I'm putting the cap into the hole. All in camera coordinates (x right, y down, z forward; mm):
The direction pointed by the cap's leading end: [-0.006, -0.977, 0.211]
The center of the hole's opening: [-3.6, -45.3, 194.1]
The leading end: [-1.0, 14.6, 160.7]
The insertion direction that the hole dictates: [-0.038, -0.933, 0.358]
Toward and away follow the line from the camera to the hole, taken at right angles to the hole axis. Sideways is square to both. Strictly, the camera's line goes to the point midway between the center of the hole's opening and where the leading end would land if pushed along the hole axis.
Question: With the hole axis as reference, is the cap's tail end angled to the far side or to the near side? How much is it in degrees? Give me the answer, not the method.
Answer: 9° to the far side

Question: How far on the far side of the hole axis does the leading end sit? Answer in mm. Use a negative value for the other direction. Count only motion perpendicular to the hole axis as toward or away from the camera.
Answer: -9.7

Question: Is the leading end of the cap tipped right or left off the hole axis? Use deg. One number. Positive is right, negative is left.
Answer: +2
